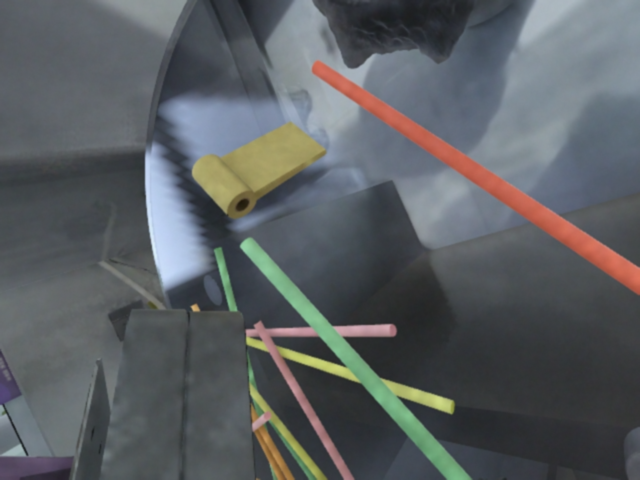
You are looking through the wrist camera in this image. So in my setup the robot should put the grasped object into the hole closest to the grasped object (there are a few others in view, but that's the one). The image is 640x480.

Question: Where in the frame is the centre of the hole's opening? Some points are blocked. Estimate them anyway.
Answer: (242, 205)
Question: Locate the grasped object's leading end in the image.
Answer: (246, 242)
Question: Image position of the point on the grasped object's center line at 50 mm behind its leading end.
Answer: (331, 337)
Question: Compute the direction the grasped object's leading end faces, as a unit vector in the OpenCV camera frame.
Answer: [-0.68, -0.70, 0.21]
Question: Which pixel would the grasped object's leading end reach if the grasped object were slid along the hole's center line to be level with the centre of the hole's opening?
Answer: (223, 218)
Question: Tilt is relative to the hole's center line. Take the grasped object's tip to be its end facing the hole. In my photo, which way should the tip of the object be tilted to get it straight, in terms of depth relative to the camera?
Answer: Away from the camera
